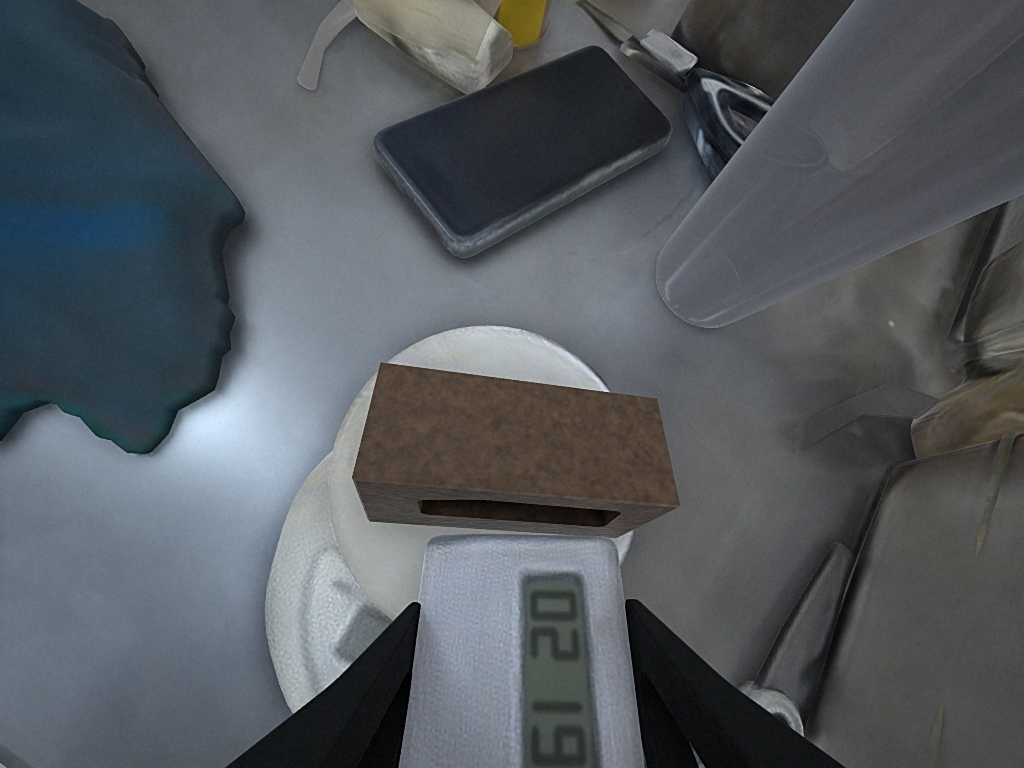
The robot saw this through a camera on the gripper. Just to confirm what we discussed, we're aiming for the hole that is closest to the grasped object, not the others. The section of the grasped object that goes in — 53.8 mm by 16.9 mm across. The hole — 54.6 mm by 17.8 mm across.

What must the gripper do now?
Turn the grasped object 12° clockwise, as seen from its rear end. Move the grasped object 10.9 mm nearer to the camera. Then guide it straight in.
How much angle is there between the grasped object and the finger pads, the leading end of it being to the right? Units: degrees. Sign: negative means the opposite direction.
0
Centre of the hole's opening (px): [520, 512]
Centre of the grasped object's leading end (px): [521, 539]
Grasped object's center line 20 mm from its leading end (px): [521, 620]
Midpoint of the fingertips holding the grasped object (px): [522, 620]
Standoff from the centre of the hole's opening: 4.5 mm
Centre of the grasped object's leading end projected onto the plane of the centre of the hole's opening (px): [521, 523]
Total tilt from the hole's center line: 0°
